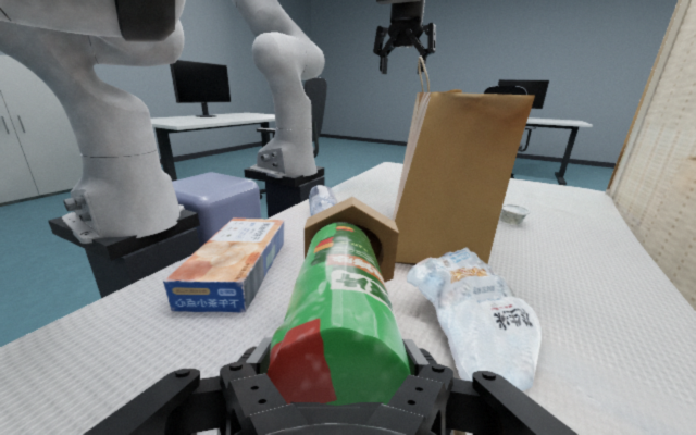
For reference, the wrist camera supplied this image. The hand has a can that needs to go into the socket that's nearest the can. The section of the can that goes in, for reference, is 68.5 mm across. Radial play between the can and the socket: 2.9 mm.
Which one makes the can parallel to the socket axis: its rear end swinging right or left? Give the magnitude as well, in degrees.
Left, 1°
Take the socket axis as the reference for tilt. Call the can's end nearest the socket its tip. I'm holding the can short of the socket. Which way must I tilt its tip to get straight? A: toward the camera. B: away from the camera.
A
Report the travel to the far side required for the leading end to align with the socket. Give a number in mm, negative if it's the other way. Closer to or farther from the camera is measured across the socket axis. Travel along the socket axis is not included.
7.3
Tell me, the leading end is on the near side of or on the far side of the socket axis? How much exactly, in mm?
Near side, 7.3 mm
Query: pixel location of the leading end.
[340, 252]
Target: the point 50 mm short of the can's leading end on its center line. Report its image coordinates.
[340, 269]
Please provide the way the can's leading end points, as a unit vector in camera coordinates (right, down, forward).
[-0.02, -0.20, 0.98]
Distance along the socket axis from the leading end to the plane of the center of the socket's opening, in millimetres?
8.0 mm
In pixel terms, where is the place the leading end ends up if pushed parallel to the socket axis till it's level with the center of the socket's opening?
[340, 249]
